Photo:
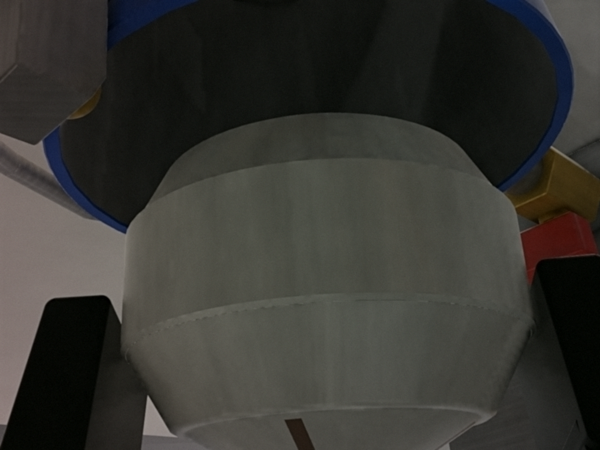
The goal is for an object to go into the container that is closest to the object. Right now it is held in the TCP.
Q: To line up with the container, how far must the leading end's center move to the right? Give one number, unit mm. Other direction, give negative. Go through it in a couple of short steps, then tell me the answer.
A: Leading end at (316, 185), container at (311, 156)
Gap along the axis ≈ 5.8 mm
Pushed straight in, it lands at (311, 144)
Its miss has a component of 1.6 px to the right
Scale that way ≈ 7.83 px/mm
Offset = 1.6 / 7.83 = 0.2 mm
Answer: -0.2

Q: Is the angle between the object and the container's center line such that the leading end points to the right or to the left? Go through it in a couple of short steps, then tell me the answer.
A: Leading end at (316, 185)
20 mm back along its center line: (327, 346)
If it were straight, that would be at (337, 342)
The difference has a component of 10.5 px to the left
At about 9.0 px/mm, that's 10.5 / 9.0 = 1.2 mm
Its rear end leans asin(1.2 / 20) = 3° that way, so its leading end points to the right
Answer: right

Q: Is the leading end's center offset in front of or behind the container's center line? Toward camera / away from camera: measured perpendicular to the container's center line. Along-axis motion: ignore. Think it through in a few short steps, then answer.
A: Leading end at (316, 185), container at (311, 156)
Gap along the axis ≈ 5.8 mm
Pushed straight in, it lands at (311, 144)
Its miss has a component of 11.4 px toward the viewer
Scale that way ≈ 4.18 px/mm
Offset = 11.4 / 4.18 = 2.7 mm
Answer: in front

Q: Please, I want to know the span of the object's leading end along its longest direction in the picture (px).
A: 311

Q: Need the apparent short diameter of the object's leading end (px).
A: 134

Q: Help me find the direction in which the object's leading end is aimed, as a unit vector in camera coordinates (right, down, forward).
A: [-0.05, -0.93, 0.37]
